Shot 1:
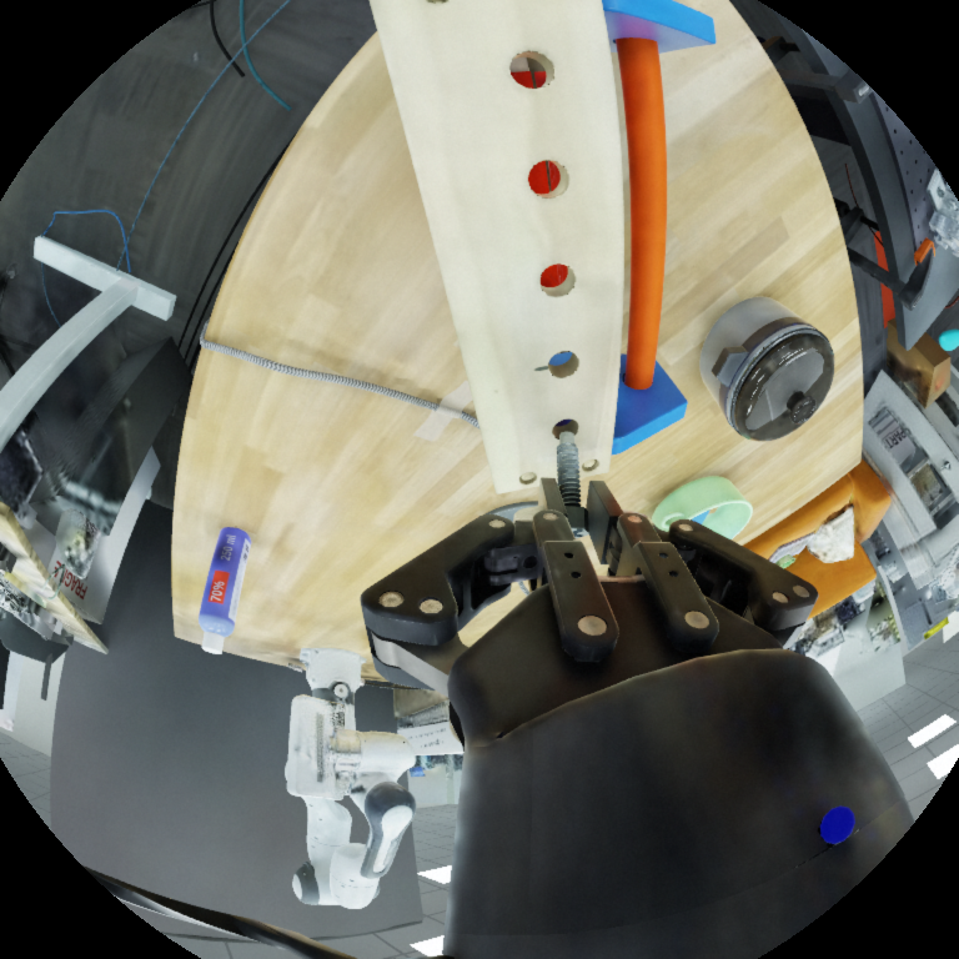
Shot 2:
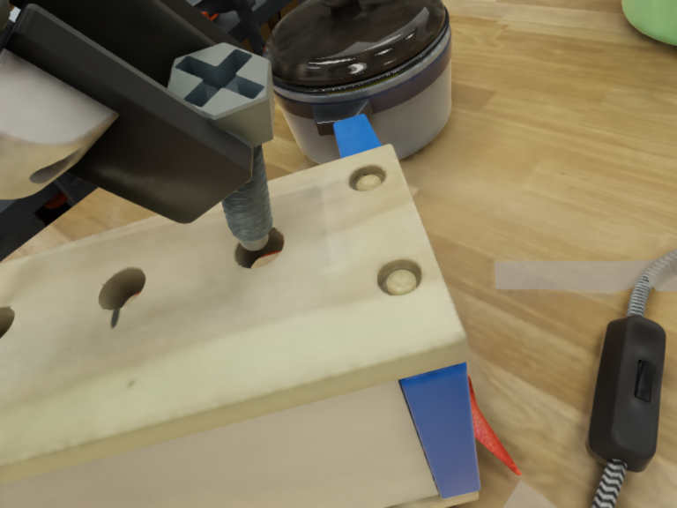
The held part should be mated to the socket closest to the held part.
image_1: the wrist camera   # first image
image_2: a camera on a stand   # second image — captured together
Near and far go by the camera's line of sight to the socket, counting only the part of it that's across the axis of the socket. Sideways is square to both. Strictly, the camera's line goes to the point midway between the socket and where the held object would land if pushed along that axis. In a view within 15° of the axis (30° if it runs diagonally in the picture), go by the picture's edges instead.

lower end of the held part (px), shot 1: (566, 434)
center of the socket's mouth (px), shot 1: (565, 429)
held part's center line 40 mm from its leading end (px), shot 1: (569, 509)
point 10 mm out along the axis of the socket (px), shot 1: (571, 443)
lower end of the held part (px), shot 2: (254, 239)
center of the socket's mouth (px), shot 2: (258, 247)
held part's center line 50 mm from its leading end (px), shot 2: (220, 84)
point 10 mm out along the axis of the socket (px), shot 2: (244, 221)
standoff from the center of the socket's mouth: 3.6 mm
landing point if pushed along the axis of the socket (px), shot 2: (259, 248)
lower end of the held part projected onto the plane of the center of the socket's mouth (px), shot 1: (564, 429)
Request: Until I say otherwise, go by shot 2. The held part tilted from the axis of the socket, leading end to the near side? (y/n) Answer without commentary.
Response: no
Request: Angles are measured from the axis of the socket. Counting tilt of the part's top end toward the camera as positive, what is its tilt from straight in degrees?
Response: 16°
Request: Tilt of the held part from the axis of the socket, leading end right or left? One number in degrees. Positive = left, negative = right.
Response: 10
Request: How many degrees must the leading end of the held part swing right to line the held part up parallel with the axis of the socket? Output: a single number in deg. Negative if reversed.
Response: 10
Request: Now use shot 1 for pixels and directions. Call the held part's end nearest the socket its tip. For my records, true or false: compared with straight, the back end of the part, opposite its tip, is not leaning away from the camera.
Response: False
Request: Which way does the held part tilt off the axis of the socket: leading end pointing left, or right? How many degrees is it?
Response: right, 15°
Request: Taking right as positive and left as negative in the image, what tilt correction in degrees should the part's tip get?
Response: -15°
